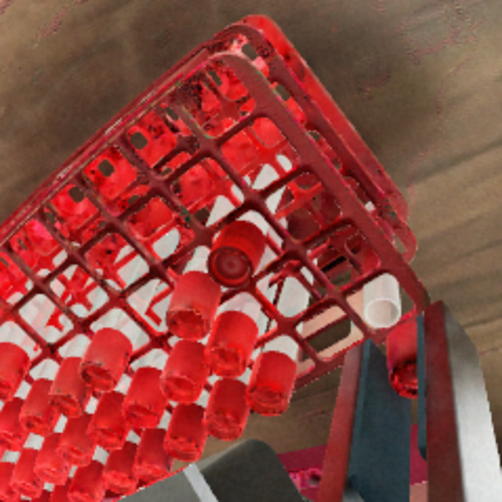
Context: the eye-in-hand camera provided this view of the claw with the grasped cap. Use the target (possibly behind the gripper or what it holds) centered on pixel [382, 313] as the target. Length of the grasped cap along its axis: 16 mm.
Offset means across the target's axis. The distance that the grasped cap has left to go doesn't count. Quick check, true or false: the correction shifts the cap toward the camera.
True
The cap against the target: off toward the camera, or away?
away
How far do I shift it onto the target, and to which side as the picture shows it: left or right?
7.5 mm to the left
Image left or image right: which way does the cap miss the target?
Image right
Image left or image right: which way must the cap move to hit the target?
Image left
